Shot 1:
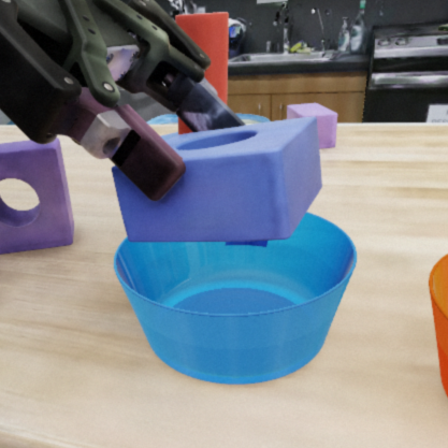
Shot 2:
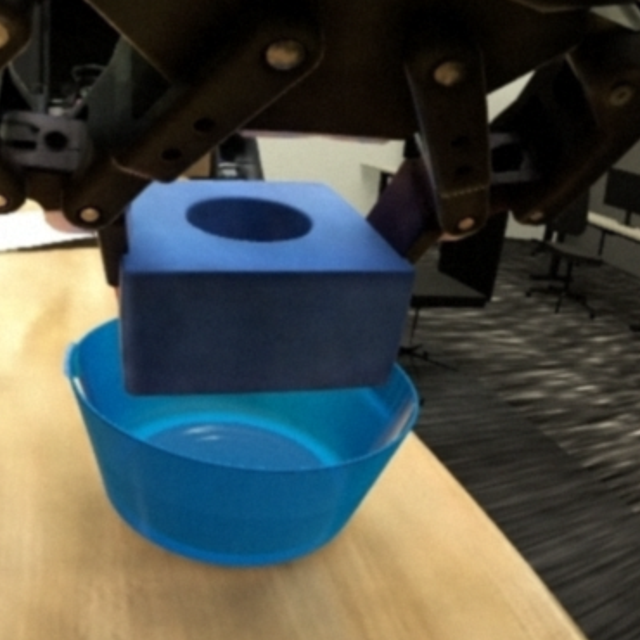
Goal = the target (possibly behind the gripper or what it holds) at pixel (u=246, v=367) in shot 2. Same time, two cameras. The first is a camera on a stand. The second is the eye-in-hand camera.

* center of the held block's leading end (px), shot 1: (230,214)
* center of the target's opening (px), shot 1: (231,249)
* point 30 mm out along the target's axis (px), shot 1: (229,192)
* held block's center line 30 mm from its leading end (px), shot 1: (221,155)
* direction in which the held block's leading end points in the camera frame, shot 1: [0.19, 0.91, 0.37]
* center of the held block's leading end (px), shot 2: (237,324)
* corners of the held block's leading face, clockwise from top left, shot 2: (118,274), (315,273), (391,391), (118,401)
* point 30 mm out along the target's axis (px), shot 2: (256,282)
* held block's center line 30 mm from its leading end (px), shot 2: (245,237)
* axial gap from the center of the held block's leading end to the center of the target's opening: 16.3 mm
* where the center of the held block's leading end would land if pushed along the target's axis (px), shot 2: (232,369)
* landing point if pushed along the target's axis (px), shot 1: (231,244)
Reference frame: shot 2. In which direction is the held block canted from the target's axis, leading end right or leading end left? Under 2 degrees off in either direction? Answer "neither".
neither
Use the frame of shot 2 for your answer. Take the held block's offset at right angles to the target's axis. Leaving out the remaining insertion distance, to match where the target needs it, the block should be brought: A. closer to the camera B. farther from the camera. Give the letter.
B
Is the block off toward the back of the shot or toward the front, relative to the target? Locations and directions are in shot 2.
Toward the front
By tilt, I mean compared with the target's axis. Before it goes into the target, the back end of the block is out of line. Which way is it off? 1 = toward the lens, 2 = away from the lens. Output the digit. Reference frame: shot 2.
1
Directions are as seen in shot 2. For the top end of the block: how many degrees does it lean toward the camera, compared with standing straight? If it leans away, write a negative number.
+9°
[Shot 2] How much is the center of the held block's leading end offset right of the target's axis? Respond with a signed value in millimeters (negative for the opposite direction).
-4.7
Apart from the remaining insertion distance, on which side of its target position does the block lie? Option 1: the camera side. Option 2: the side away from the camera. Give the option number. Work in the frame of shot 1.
2
